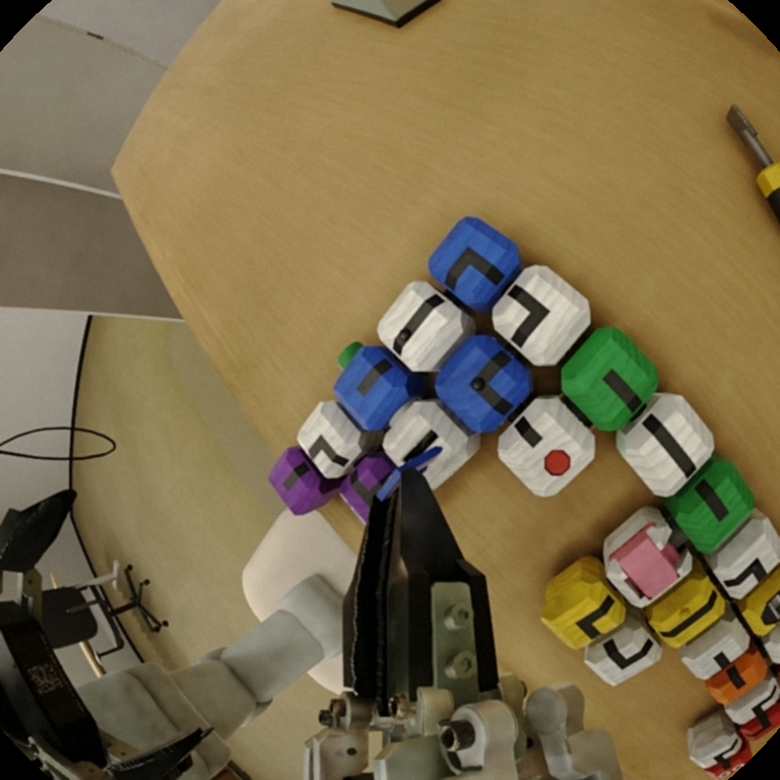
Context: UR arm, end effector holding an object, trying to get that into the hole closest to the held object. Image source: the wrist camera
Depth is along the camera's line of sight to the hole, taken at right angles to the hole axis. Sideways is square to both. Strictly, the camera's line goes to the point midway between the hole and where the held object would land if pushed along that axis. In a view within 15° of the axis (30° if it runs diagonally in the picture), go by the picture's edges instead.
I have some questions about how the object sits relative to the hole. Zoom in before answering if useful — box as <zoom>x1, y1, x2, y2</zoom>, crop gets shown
<zoom>350, 410, 480, 540</zoom>
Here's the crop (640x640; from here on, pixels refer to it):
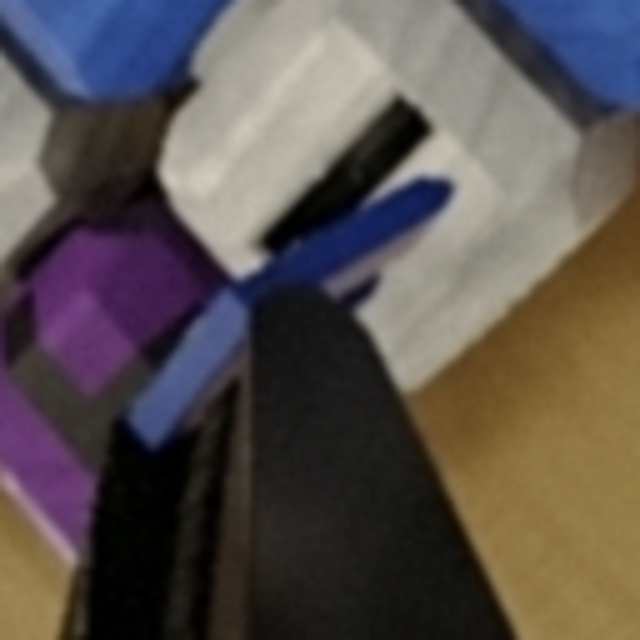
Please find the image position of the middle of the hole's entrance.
(341,189)
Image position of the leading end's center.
(404,241)
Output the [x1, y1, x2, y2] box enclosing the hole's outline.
[255, 95, 428, 274]
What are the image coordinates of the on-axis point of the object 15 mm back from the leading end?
(264,327)
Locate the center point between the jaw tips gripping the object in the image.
(250,338)
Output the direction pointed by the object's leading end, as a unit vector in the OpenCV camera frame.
[0.68, -0.23, 0.70]
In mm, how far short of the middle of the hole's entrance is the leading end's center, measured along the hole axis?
6.5 mm
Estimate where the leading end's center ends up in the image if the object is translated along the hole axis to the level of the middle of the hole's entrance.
(436,221)
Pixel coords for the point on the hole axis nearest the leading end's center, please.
(305,206)
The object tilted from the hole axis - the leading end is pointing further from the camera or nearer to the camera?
nearer
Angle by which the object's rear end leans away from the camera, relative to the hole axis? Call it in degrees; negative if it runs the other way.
19.5
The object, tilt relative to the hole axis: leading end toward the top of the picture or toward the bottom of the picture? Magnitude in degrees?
1.2° up
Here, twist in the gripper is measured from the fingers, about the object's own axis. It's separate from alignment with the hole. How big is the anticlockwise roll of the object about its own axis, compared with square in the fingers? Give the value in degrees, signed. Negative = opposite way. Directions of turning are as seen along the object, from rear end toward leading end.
0.9
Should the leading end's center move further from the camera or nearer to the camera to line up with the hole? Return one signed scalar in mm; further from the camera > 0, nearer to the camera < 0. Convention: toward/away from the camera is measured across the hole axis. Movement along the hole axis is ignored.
5.4
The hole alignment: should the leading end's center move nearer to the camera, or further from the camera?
further
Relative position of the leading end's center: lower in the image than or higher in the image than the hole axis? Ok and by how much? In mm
5.5 mm lower
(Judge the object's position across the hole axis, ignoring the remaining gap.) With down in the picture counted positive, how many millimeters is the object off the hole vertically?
5.5 mm
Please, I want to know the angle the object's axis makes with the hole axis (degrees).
19.5
